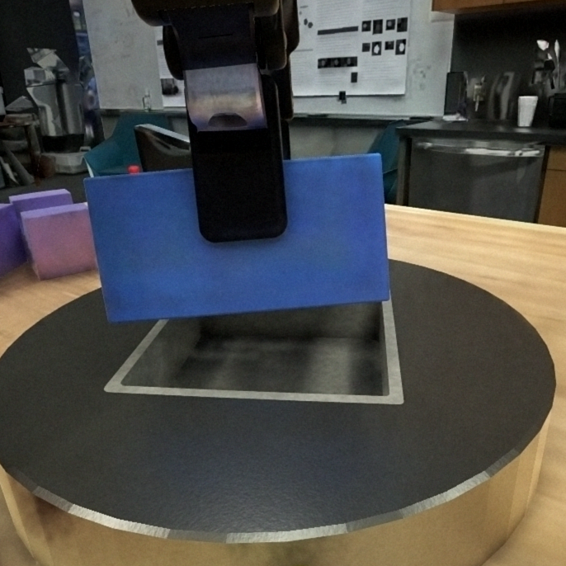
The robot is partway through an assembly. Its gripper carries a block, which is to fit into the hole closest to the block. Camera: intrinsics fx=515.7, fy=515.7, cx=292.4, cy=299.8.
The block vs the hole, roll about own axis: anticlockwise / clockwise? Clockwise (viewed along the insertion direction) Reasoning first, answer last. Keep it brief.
Across its bottom, its midline runs from [146, 295] to [372, 276]
Matched to the hole, that would run from [151, 292] to [373, 278]
So it's rolled about 7° anticlockwise
Answer: Anticlockwise
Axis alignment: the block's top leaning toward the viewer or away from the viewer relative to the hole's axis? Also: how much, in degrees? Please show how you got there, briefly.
If it were straight, the block would be seen about 68° from end-on
It's seen about 80° from end-on
Its top leans 80 - 68 = 12° away from the viewer, so its bottom points toward the viewer
Answer: Away, 12°
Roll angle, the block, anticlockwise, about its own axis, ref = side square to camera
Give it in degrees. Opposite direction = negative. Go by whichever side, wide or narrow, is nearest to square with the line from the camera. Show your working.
Across its bottom, its midline runs from [146, 295] to [372, 276]
Square to the camera, that would run from [143, 297] to [370, 274]
So it's rolled about 6° clockwise
Answer: -6
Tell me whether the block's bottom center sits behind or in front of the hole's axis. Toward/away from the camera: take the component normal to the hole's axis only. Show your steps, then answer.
Bottom at [258, 286], hole at [271, 328]
Gap along the axis ≈ 15.3 mm
Pushed straight in, it lands at [261, 326]
Its miss has a component of 2.5 px away from the viewer
Scale that way ≈ 1.29 px/mm
Offset = 2.5 / 1.29 = 1.9 mm
Answer: Behind
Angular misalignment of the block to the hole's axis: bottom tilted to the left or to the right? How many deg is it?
Right, 2°
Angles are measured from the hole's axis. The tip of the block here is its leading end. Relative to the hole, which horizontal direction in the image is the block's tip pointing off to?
Right
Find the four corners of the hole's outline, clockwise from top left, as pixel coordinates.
[195, 285], [381, 288], [390, 396], [116, 386]
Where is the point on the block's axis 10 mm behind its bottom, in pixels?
[255, 256]
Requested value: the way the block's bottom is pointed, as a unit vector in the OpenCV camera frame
[0.09, 0.97, 0.21]
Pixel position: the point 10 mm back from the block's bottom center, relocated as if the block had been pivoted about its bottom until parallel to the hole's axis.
[256, 257]
